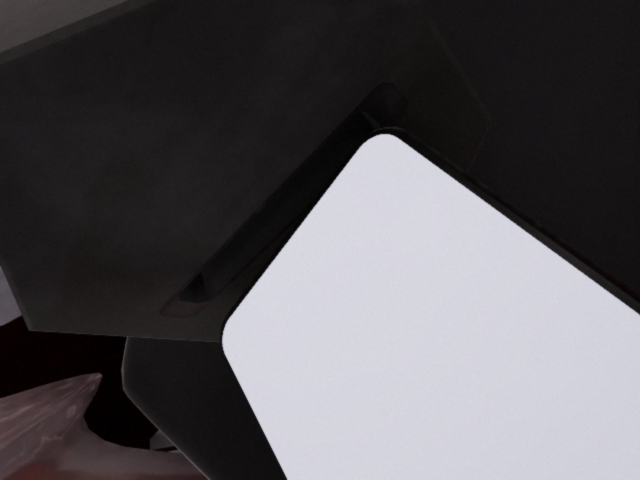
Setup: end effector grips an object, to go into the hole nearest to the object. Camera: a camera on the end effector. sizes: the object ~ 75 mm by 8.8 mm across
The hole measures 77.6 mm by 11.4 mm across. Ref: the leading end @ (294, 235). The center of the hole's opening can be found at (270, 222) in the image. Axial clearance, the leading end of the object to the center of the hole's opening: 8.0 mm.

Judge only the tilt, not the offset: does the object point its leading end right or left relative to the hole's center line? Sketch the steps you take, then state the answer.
Leading end at (294, 235)
50 mm back along its center line: (423, 396)
If it were straight, that would be at (382, 425)
The difference has a component of 48.6 px right
At about 5.16 px/mm, that's 48.6 / 5.16 = 9.4 mm
Its rear end leans asin(9.4 / 50) = 11° that way, so its leading end points left
Final answer: left

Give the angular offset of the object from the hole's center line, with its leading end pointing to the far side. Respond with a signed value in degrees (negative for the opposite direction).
3
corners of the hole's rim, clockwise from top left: (361, 107), (385, 129), (205, 304), (173, 299)
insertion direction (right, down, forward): [-0.38, -0.74, 0.55]
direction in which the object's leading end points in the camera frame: [-0.53, -0.62, 0.58]
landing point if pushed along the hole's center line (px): (284, 214)
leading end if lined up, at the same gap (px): (279, 244)
